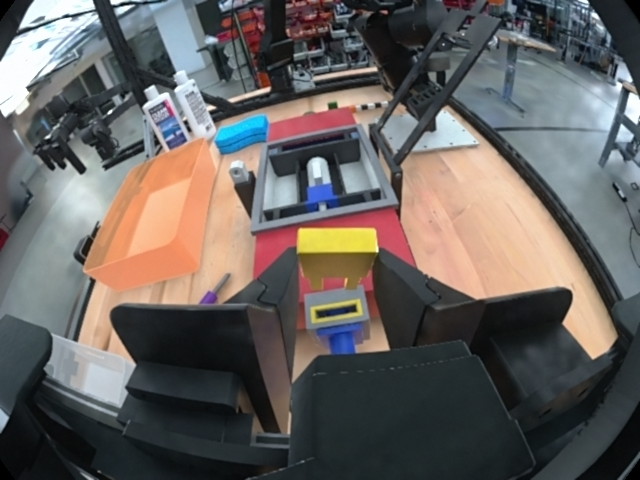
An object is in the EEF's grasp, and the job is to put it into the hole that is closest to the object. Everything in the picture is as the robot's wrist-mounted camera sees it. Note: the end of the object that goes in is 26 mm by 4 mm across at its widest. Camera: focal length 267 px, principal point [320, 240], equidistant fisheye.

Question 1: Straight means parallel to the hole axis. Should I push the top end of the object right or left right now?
Left
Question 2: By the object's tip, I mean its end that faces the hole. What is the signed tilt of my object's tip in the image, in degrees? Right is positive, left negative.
-6°
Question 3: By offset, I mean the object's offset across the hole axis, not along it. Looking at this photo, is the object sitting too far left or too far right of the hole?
It's sitting too far right.
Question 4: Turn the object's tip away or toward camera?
toward
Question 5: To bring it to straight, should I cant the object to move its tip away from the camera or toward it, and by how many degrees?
Tip toward the camera, 13°
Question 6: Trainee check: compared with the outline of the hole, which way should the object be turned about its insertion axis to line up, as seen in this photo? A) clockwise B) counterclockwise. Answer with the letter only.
B
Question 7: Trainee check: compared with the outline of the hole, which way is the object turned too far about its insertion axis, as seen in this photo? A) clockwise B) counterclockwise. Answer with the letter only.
A
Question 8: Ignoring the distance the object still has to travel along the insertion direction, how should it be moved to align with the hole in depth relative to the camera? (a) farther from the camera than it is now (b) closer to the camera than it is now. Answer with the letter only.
b
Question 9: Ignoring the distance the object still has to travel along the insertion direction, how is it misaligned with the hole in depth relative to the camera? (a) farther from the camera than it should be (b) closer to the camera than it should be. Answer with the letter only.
a
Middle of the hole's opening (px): [336, 311]
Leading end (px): [333, 288]
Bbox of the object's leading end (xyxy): [312, 286, 354, 291]
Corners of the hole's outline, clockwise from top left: [314, 310], [356, 303], [358, 312], [315, 319]
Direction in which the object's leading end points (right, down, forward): [0.02, 0.47, 0.88]
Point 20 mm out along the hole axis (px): [331, 298]
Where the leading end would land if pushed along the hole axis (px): [339, 308]
